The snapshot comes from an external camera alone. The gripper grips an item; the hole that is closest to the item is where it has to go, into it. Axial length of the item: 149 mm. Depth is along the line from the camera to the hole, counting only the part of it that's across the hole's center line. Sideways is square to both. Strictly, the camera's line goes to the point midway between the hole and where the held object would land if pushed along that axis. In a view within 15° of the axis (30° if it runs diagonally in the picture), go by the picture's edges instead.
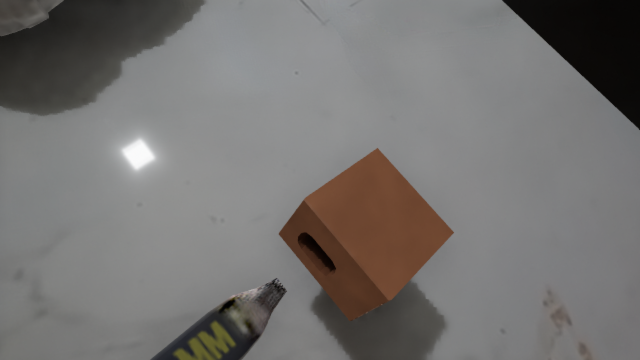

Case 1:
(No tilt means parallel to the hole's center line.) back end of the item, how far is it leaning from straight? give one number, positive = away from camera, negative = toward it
+2°
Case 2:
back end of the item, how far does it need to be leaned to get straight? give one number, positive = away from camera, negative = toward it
-2°
